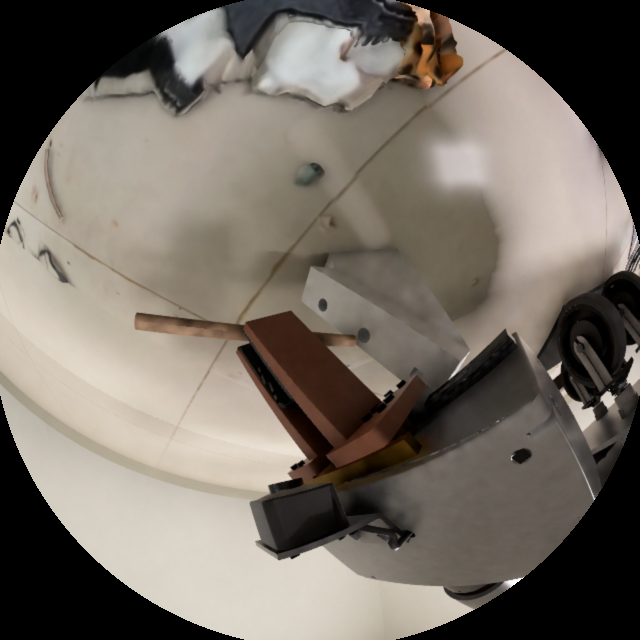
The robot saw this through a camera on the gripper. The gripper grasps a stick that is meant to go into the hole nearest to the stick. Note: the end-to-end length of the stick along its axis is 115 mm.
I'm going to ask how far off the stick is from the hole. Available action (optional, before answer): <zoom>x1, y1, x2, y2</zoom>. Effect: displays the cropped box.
<zoom>290, 270, 390, 370</zoom>
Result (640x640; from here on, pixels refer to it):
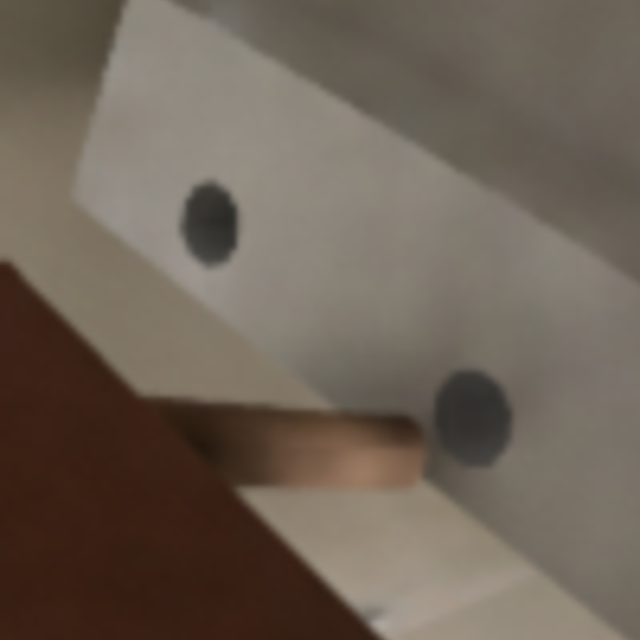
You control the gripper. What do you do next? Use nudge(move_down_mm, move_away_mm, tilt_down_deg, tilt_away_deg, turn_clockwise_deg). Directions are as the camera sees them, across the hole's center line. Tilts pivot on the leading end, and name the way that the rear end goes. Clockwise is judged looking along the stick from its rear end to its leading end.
nudge(-1.6, -6.7, 12, -8, 0)
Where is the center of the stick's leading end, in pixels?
(403, 452)
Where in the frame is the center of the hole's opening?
(472, 418)
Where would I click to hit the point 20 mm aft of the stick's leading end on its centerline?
(223, 440)
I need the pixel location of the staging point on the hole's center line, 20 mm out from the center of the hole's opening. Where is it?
(325, 450)
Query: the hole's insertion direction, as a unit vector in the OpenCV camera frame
[0.74, -0.08, 0.67]
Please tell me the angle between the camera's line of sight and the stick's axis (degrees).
50°
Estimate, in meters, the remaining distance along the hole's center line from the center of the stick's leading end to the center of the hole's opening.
0.003 m
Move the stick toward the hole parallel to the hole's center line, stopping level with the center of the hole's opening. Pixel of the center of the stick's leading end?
(422, 447)
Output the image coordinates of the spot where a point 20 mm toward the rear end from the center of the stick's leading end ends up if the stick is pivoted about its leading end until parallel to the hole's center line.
(251, 486)
